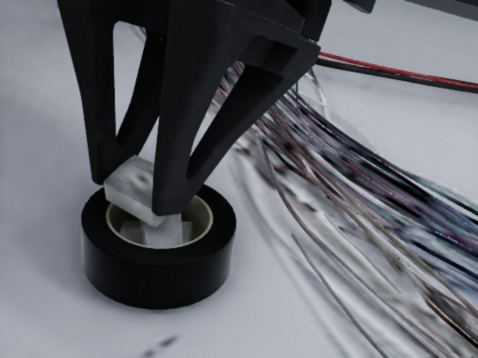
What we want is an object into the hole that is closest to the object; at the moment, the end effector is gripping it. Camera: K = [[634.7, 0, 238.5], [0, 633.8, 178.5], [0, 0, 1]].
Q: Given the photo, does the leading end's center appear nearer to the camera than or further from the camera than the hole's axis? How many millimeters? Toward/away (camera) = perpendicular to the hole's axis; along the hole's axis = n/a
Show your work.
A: Leading end at (144, 198), hole at (160, 214)
Gap along the axis ≈ 3.9 mm
Pushed straight in, it lands at (144, 206)
Its miss has a component of 7.8 px further from the camera
Scale that way ≈ 1.57 px/mm
Offset = 7.8 / 1.57 = 5.0 mm
Answer: 5.0 mm further
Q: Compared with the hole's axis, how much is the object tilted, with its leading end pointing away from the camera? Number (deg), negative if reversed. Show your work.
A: If it were straight, the object would be seen about 55° from end-on
It's seen about 50° from end-on
Its top leans 55 - 50 = 5° nearer to the camera, so its leading end points further from the camera
Answer: 5
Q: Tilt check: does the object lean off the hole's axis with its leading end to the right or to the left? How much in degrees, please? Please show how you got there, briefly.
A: Leading end at (144, 198)
10 mm back along its center line: (142, 177)
If it were straight, that would be at (145, 175)
The difference has a component of 3.0 px to the left
At about 2.77 px/mm, that's 3.0 / 2.77 = 1.1 mm
Its top leans asin(1.1 / 10) = 6° that way, so its leading end points to the right
Answer: 6° right
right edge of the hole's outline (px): (210, 216)
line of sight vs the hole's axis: 54°
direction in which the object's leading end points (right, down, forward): [-0.01, 0.78, 0.63]
